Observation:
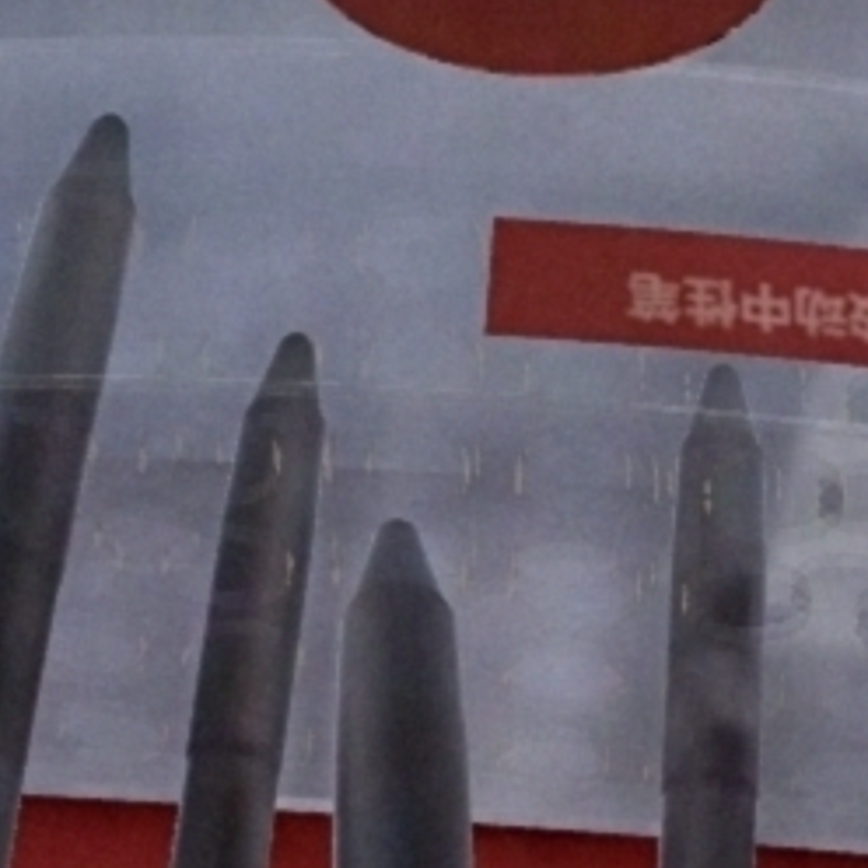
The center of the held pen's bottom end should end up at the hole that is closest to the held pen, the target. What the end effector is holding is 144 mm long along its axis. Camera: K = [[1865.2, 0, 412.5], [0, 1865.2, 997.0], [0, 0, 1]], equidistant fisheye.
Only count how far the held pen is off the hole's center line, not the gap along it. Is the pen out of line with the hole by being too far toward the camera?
No
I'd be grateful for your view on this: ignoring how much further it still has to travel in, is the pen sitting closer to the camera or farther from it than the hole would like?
farther
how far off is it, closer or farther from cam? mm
farther, 2.4 mm
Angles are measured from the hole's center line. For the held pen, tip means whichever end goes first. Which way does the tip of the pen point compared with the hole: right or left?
Left
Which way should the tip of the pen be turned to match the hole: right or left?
Right
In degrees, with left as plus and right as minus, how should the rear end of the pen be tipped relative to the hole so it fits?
+5°
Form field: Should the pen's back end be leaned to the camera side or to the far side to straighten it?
The back end should be leaned 14° to the far side.
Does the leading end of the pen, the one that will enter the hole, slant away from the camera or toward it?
away
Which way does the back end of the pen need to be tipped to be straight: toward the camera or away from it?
The back end needs to be tipped away from the camera.
